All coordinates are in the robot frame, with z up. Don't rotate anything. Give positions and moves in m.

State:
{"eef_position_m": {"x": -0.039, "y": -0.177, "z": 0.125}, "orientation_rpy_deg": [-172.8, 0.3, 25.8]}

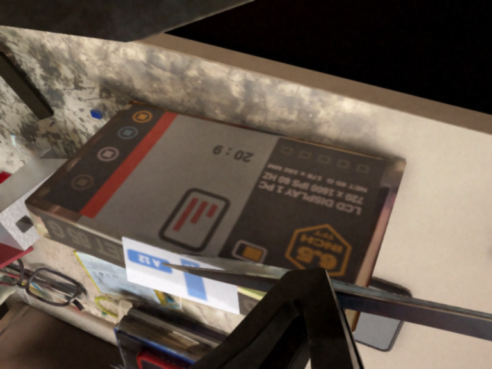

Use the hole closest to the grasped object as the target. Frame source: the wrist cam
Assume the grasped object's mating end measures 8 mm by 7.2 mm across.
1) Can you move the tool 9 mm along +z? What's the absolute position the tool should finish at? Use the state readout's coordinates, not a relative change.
{"x": -0.039, "y": -0.177, "z": 0.134}
